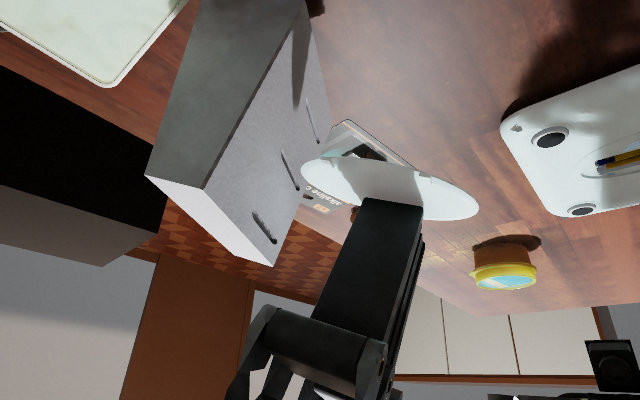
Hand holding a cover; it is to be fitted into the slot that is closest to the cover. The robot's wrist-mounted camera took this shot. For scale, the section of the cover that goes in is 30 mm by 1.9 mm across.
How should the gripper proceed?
Tilt the cover's tail end 6 degrees away from the camera, pivoting on its leading end. Shift the cover 2.1 mm away from the camera. Then guide it straight in.
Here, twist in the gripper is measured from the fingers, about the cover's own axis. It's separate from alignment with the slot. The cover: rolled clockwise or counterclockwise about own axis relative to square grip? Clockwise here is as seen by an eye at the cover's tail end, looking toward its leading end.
counterclockwise
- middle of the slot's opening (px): (290, 172)
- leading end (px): (302, 174)
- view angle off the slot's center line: 66 degrees
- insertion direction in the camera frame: [-0.92, -0.22, 0.31]
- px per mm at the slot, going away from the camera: 0.9
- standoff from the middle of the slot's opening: 6.2 mm
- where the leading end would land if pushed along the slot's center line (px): (289, 171)
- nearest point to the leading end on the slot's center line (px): (304, 175)
